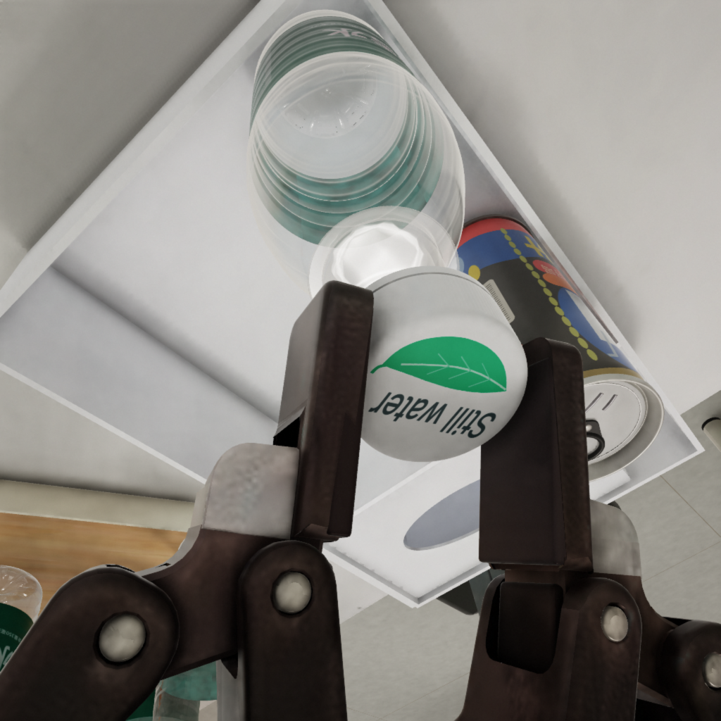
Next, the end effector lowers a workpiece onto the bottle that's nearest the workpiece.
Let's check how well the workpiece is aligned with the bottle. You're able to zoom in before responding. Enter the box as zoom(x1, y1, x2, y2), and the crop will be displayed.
zoom(260, 190, 560, 490)
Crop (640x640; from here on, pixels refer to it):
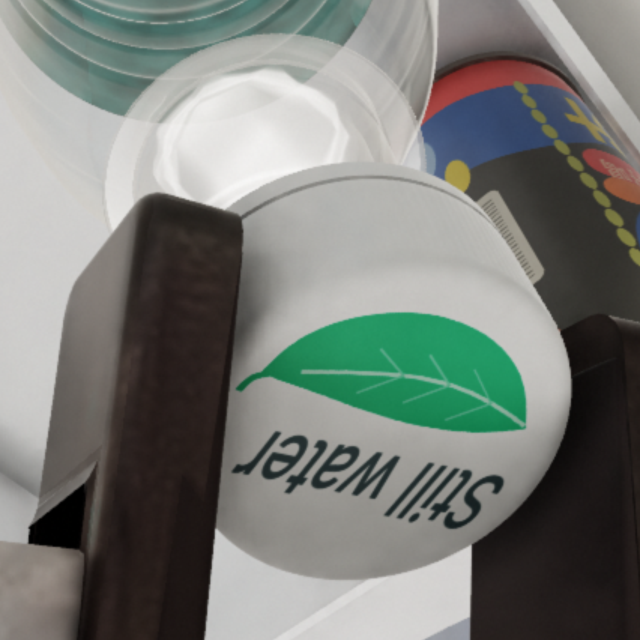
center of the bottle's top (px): (295, 287)
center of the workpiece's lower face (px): (336, 330)
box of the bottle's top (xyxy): [152, 158, 437, 399]
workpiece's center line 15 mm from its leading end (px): (380, 430)
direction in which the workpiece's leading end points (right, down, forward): [-0.15, -0.54, 0.83]
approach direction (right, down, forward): [-0.12, -0.61, 0.78]
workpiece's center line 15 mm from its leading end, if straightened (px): (373, 442)

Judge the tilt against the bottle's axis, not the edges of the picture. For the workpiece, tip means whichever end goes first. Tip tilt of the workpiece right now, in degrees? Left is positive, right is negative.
+3°

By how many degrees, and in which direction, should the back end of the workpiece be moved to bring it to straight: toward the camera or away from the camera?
4°, away from the camera

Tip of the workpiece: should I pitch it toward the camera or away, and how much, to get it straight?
Toward, 4°

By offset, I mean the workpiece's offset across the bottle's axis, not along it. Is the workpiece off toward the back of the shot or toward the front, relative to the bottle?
Toward the back

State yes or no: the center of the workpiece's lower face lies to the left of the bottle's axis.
no
